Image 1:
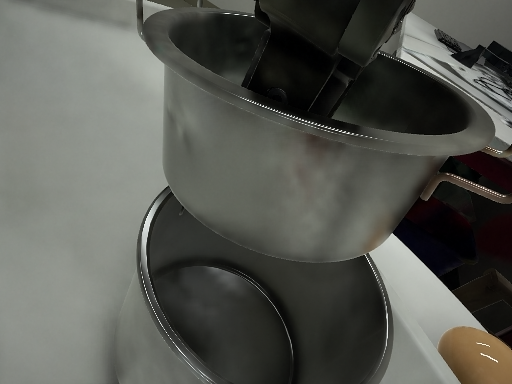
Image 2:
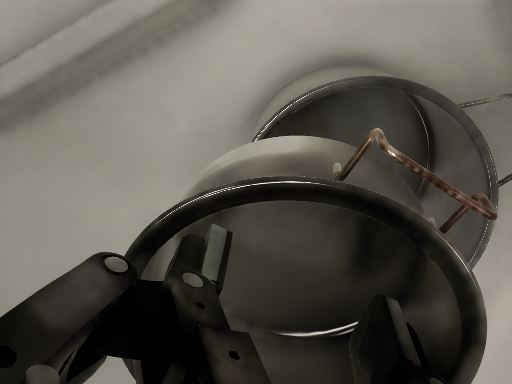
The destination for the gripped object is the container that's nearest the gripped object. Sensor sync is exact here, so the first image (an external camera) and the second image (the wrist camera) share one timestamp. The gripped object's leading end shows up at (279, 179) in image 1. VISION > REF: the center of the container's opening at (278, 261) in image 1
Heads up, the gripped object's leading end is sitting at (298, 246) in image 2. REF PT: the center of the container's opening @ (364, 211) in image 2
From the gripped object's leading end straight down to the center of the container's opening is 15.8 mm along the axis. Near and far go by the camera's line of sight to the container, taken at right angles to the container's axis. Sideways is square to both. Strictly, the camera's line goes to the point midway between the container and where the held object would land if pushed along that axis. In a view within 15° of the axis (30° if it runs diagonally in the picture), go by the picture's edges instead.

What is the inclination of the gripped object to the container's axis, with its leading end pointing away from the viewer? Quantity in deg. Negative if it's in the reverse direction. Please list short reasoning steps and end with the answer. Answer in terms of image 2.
Leading end at (298, 246)
30 mm back along its center line: (294, 305)
If it were straight, that would be at (305, 289)
The difference has a component of 14.2 px away from the viewer
At about 3.05 px/mm, that's 14.2 / 3.05 = 4.7 mm
Its rear end leans asin(4.7 / 30) = 9° that way, so its leading end points toward the viewer
Answer: -9
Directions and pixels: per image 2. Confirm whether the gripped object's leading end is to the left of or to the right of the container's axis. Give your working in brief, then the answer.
Leading end at (298, 246), container at (364, 211)
Gap along the axis ≈ 15.8 mm
Pushed straight in, it lands at (296, 228)
Its miss has a component of 70.5 px to the left
Scale that way ≈ 2.76 px/mm
Offset = 70.5 / 2.76 = 25.5 mm
Answer: Left
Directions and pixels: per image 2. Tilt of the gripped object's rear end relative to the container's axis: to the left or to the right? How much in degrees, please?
9° left
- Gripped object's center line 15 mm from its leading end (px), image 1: (291, 145)
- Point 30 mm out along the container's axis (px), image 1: (323, 206)
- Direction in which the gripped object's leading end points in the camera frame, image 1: [-0.23, 0.78, 0.57]
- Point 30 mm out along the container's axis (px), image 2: (381, 245)
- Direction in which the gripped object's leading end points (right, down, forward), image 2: [0.11, -0.50, 0.86]
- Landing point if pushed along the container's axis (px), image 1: (261, 207)
